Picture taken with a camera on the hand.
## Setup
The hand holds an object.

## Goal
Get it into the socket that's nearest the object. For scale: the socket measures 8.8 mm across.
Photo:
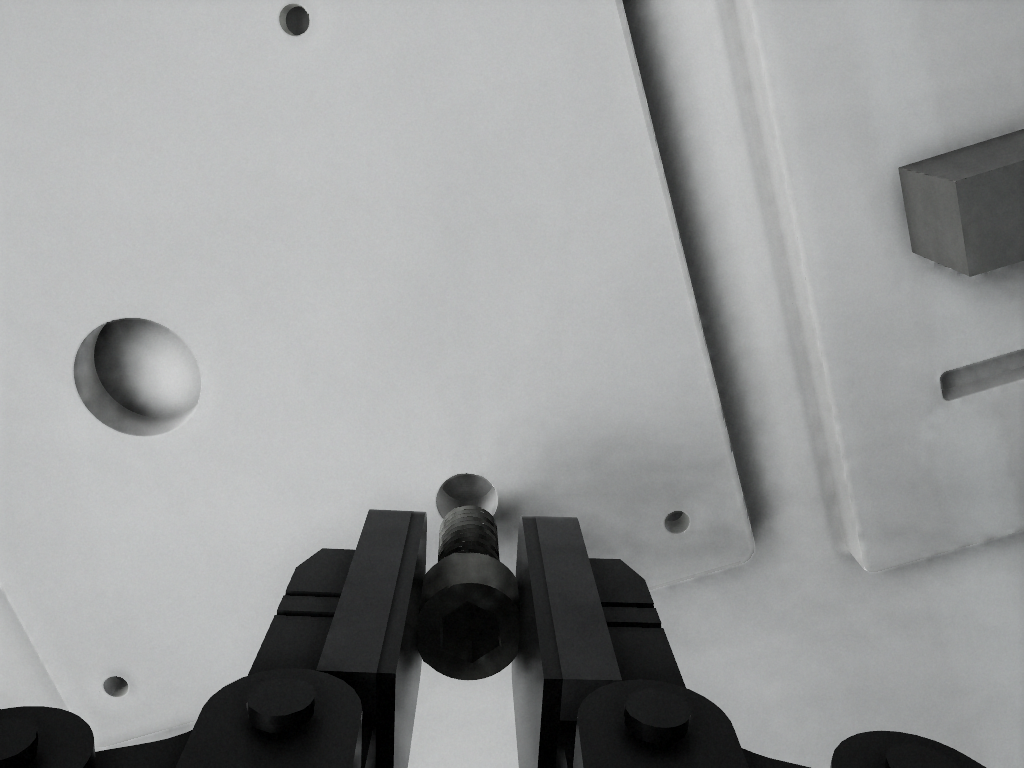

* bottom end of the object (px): (468, 529)
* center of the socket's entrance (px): (467, 501)
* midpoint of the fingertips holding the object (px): (470, 613)
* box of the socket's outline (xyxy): [436, 473, 497, 528]
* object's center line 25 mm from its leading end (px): (469, 618)
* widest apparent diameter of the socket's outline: 60 px
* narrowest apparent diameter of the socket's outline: 54 px
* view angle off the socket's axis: 26°
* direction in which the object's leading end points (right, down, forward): [-0.05, -0.27, 0.96]
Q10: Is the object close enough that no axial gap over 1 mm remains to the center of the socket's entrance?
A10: no
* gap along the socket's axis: 5.9 mm
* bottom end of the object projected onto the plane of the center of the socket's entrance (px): (468, 511)
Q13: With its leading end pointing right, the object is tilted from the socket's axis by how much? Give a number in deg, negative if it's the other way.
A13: 0
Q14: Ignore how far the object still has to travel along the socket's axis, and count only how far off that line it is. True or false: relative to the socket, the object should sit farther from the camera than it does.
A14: False
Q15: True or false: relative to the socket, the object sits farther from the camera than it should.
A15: True
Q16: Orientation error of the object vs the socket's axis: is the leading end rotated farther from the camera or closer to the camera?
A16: farther
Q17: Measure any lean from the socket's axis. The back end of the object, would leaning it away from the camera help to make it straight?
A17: Yes
